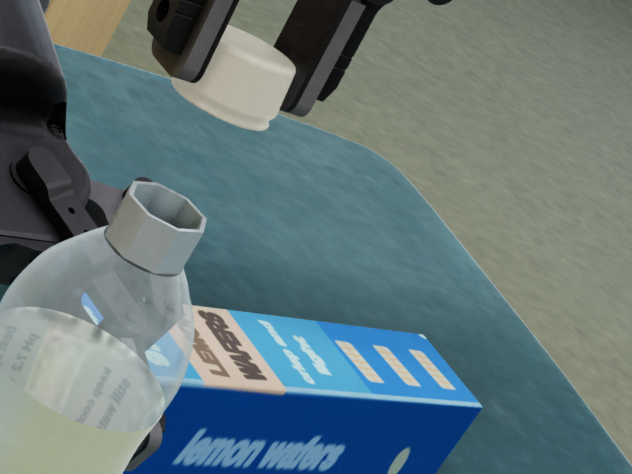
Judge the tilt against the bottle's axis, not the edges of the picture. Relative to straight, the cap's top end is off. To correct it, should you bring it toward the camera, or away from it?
toward
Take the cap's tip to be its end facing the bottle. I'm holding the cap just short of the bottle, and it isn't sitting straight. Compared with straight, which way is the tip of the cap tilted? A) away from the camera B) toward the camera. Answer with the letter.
B
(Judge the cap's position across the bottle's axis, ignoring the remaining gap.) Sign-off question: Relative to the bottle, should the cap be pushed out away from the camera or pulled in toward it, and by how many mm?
In toward the camera, 2.1 mm
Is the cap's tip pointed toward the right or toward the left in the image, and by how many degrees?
Toward the right, 3°
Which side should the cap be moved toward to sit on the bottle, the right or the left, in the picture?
right
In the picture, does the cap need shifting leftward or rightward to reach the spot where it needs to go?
It needs shifting rightward.
